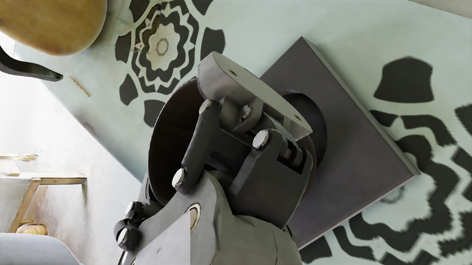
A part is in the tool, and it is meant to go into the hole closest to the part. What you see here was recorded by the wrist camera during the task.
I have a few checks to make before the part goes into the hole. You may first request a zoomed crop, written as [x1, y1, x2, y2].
[120, 15, 370, 265]
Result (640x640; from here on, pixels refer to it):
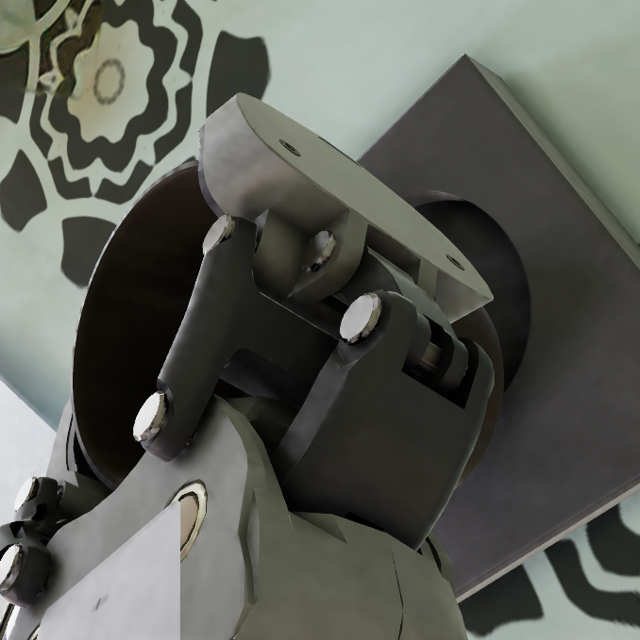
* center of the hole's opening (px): (411, 313)
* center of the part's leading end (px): (405, 390)
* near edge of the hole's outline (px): (530, 314)
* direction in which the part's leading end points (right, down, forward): [0.72, 0.25, 0.65]
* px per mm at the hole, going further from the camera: 3.1
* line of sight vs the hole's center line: 29.1°
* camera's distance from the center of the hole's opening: 24.7 cm
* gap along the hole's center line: 9.2 mm
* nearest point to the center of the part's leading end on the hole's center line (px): (394, 311)
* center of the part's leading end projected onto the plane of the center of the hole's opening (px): (422, 390)

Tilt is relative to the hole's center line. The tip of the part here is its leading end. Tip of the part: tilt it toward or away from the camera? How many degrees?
Away, 11.3°

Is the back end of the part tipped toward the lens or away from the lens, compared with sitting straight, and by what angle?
Away from the lens, 11.3°

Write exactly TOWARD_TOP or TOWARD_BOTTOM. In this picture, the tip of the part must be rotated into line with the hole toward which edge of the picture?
TOWARD_TOP

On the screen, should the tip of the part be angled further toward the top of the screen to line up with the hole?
Yes

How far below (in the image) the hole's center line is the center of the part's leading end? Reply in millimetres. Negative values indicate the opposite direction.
21.3

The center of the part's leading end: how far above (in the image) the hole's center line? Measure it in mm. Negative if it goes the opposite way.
-21.3

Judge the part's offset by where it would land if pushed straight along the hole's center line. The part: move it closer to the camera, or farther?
Farther

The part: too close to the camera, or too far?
Too close
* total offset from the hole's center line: 21.7 mm
